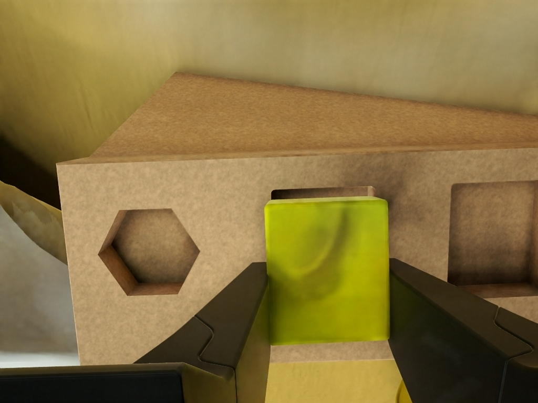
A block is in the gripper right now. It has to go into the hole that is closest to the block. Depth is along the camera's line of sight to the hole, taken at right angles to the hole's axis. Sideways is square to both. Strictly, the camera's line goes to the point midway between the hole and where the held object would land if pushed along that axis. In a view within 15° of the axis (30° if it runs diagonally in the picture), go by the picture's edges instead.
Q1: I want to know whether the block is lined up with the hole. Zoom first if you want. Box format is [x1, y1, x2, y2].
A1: [250, 170, 460, 380]
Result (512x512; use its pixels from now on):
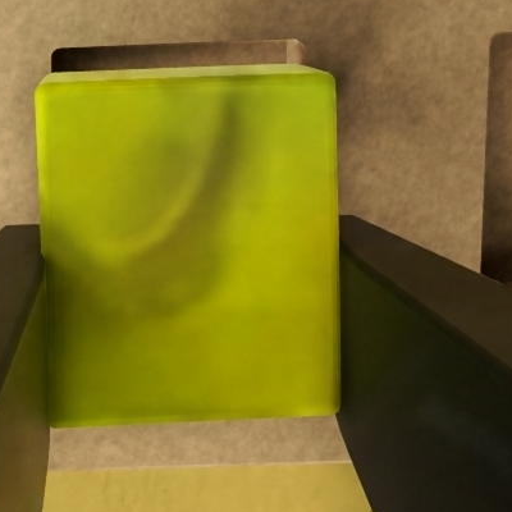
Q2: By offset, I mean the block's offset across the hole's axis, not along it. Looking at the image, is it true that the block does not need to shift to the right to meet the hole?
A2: No
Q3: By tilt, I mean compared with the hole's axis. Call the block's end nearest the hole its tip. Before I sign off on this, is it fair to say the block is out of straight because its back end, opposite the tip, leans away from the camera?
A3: No
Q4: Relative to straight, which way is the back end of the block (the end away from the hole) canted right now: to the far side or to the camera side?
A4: Camera side
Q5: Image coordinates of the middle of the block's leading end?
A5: (174, 217)
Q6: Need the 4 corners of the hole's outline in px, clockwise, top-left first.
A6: (48, 47), (306, 38), (305, 322), (58, 330)
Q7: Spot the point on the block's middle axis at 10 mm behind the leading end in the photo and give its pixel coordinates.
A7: (186, 240)
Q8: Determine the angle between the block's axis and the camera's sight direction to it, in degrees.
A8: 14
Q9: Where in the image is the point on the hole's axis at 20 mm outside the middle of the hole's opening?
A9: (202, 244)
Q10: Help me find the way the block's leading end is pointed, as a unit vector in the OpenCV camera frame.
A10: [0.00, -0.10, 1.00]
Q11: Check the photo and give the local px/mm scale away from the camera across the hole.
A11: 8.4
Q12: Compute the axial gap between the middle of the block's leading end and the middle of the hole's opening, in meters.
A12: 0.0099
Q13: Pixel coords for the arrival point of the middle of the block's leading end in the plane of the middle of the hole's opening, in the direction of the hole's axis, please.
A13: (164, 191)
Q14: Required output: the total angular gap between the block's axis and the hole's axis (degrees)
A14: 4
